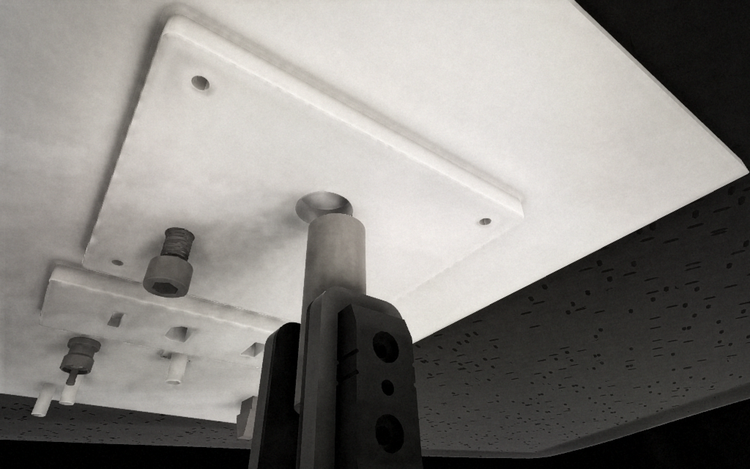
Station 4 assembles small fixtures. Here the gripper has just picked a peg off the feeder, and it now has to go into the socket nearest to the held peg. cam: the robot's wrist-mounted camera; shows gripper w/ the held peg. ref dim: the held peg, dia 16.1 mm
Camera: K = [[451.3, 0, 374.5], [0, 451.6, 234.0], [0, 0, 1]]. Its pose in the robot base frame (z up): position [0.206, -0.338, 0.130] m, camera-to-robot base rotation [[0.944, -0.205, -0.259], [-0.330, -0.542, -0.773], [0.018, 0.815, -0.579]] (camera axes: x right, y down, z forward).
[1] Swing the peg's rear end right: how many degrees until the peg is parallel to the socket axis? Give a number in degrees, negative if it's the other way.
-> 0
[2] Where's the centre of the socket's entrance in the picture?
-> [324, 210]
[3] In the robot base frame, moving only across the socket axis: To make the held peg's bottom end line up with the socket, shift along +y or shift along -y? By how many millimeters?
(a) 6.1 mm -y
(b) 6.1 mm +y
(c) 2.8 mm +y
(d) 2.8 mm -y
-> d
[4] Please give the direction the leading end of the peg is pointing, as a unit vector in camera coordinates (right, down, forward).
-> [-0.02, -0.81, 0.58]
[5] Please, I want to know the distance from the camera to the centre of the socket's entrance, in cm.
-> 13.9 cm
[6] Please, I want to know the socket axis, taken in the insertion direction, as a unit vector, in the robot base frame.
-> [0.00, 0.00, -1.00]
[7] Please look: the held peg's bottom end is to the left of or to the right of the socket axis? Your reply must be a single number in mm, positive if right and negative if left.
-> 4.0
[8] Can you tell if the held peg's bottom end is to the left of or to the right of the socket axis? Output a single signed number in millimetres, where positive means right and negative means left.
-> 4.0
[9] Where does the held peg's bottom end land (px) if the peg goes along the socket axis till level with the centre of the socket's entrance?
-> [338, 200]
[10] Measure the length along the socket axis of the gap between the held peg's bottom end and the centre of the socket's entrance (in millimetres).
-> 10.6
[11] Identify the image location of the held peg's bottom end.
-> [336, 229]
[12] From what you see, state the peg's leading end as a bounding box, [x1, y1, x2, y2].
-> [308, 212, 365, 245]
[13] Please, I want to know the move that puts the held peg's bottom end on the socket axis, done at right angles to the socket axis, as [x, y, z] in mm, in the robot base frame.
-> [-5.8, -2.8, 0.0]
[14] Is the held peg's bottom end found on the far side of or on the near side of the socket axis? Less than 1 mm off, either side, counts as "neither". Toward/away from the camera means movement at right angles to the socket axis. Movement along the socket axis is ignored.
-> near side
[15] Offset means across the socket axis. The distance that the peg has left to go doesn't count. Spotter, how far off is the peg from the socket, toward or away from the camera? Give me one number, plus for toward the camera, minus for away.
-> +5.1 mm
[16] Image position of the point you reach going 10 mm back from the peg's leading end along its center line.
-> [335, 259]
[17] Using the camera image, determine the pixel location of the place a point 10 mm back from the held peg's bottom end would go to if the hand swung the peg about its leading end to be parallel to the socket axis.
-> [335, 259]
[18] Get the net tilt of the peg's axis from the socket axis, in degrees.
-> 0
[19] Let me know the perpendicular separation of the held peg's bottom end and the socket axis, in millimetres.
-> 6.4
